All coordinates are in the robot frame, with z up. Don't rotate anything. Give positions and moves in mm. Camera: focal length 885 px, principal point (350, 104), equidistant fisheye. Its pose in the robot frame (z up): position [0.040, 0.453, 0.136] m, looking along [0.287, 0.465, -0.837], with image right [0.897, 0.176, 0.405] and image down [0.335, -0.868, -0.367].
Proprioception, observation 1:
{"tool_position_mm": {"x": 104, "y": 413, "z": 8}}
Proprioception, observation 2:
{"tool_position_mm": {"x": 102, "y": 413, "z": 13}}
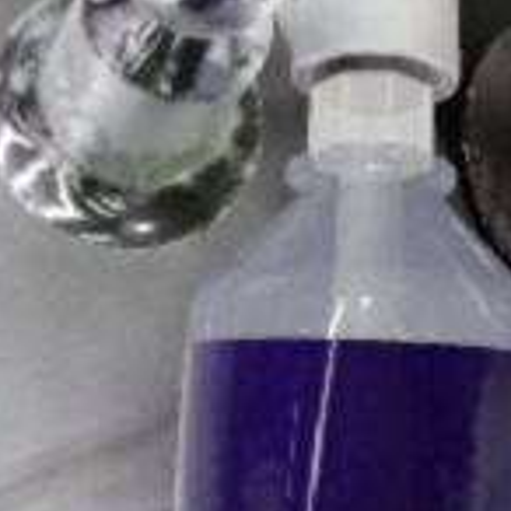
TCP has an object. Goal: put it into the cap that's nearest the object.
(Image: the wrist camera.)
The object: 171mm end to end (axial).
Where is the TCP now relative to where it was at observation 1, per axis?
{"x": -2, "y": 0, "z": 5}
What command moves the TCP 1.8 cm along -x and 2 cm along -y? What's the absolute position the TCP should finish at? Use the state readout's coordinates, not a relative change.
{"x": 84, "y": 393, "z": 13}
